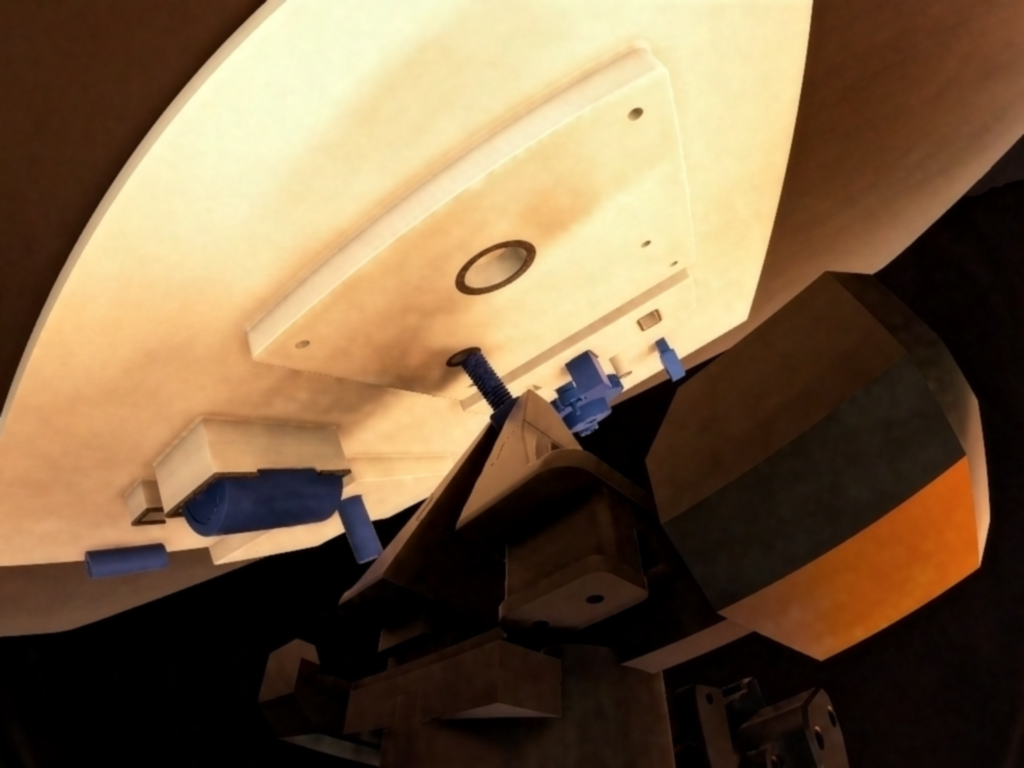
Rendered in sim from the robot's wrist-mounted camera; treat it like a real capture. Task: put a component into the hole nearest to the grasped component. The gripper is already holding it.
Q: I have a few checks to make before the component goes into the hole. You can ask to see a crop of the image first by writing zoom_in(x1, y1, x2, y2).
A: zoom_in(420, 290, 560, 430)
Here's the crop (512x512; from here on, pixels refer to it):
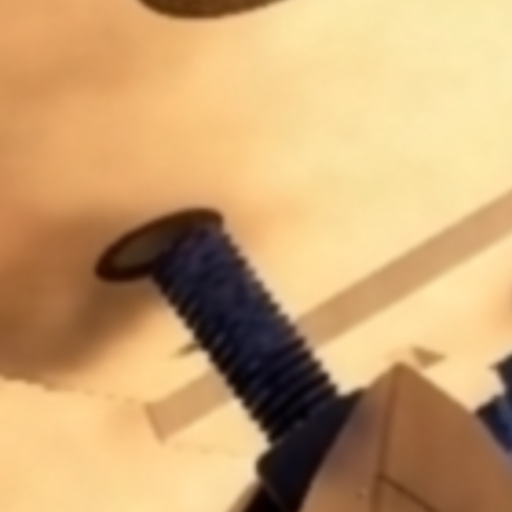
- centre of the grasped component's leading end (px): (183, 247)
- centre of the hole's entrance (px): (159, 246)
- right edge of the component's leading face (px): (222, 221)
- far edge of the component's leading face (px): (187, 258)
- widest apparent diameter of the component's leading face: 90 px
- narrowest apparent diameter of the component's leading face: 23 px
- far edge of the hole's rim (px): (167, 262)
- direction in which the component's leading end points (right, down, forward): [-0.57, -0.80, 0.16]
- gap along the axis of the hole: 1.8 mm
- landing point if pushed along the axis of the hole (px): (176, 230)
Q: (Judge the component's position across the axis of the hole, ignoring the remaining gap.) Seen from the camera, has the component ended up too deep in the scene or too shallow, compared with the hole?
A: Too shallow
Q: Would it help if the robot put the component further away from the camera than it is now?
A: Yes
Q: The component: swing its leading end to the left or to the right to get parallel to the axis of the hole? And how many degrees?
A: 9.9° right
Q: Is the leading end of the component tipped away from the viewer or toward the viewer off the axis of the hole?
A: toward
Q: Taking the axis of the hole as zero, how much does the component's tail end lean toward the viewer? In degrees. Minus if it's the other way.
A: -6.1
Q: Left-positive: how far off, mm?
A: -2.0 mm
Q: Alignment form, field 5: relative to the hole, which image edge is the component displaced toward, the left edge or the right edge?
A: Right edge
